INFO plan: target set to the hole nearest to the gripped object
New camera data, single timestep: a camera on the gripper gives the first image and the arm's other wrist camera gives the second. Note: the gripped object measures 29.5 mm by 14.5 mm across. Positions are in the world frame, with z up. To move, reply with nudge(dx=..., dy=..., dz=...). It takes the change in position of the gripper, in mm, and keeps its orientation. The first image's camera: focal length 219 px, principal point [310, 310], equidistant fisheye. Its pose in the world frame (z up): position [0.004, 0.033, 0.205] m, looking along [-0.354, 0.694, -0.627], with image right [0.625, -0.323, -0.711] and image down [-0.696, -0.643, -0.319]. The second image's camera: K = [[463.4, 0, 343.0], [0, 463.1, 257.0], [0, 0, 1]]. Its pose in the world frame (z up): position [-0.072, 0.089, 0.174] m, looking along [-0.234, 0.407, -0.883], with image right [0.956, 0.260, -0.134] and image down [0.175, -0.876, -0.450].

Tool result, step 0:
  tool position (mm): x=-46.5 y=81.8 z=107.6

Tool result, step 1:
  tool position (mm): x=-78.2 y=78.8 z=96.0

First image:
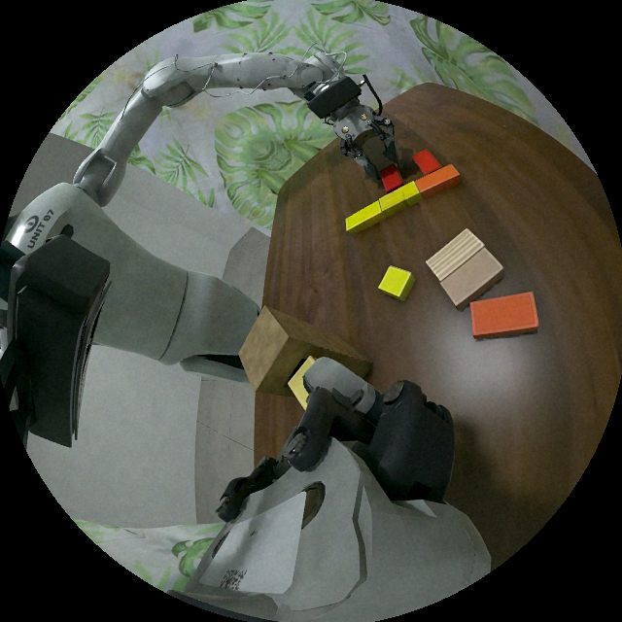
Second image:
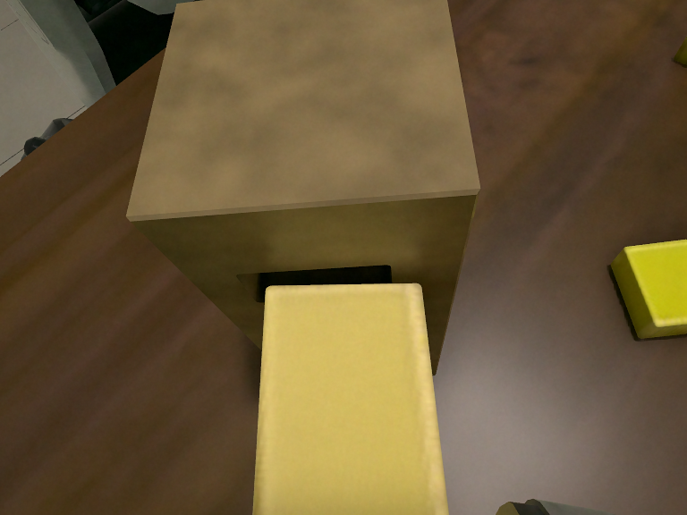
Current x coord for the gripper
-78.2
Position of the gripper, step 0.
x=-46.5 y=81.8 z=107.6
